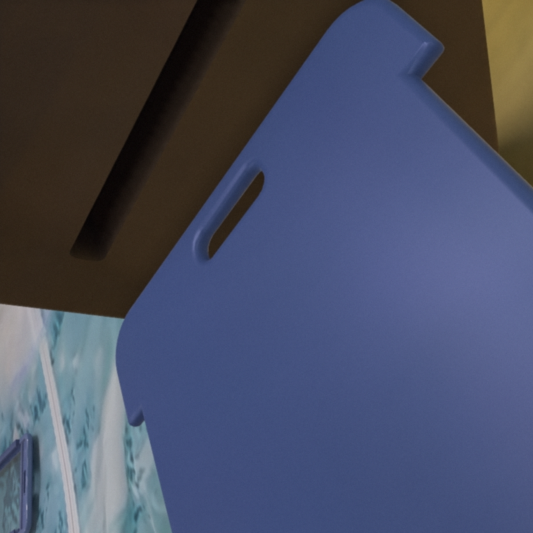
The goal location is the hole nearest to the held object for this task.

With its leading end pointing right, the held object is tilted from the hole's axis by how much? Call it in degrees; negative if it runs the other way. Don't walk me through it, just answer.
0
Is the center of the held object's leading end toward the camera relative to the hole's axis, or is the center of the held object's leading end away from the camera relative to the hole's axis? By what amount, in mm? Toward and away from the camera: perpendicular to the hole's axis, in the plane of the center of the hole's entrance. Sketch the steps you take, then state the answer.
Leading end at (221, 187), hole at (164, 108)
Gap along the axis ≈ 24.2 mm
Pushed straight in, it lands at (178, 101)
Its miss has a component of 1.2 px toward the camera
Scale that way ≈ 5.08 px/mm
Offset = 1.2 / 5.08 = 0.2 mm
So: toward, 0.2 mm
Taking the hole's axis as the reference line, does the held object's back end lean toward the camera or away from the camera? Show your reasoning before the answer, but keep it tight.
Leading end at (221, 187)
50 mm back along its center line: (371, 502)
If it were straight, that would be at (378, 505)
The difference has a component of 5.8 px toward the camera
At about 3.39 px/mm, that's 5.8 / 3.39 = 1.7 mm
Its back end leans asin(1.7 / 50) = 2° that way, so its leading end points away from the camera
So: toward
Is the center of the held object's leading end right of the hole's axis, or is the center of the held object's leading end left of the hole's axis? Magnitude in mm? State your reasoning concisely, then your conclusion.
Leading end at (221, 187), hole at (164, 108)
Gap along the axis ≈ 24.2 mm
Pushed straight in, it lands at (178, 101)
Its miss has a component of 15.7 px right
Scale that way ≈ 5.88 px/mm
Offset = 15.7 / 5.88 = 2.7 mm
So: right, 2.7 mm
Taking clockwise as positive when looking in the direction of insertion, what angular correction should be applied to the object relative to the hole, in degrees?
-4°
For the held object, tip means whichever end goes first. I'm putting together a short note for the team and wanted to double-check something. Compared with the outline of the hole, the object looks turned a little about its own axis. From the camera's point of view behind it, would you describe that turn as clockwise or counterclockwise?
Clockwise
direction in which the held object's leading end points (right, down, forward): [-0.33, -0.67, 0.66]
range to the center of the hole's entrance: 11.3 cm
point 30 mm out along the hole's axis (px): (216, 222)
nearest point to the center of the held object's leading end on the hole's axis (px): (205, 196)
